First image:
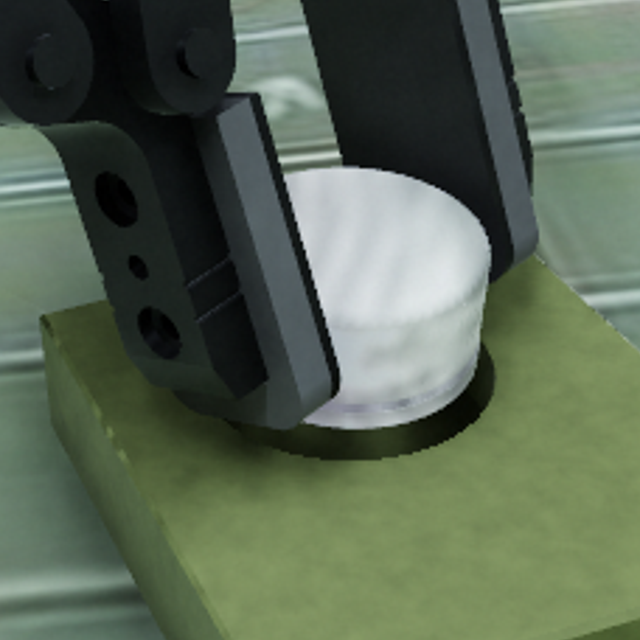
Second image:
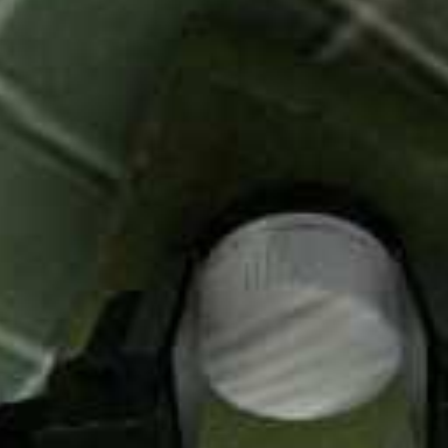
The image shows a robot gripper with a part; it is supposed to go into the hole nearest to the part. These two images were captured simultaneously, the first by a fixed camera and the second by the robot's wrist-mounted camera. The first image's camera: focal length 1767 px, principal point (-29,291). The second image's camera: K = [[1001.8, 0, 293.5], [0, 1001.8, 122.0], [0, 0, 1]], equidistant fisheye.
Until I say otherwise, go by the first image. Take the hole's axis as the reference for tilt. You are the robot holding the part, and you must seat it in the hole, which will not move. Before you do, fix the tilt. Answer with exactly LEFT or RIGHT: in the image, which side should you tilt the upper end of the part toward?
LEFT

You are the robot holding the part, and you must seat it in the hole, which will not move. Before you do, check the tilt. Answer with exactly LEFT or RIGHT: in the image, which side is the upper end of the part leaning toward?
RIGHT

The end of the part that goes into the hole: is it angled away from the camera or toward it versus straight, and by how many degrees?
Away from the camera, 4°

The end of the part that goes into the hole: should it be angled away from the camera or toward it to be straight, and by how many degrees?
Toward the camera, 4°
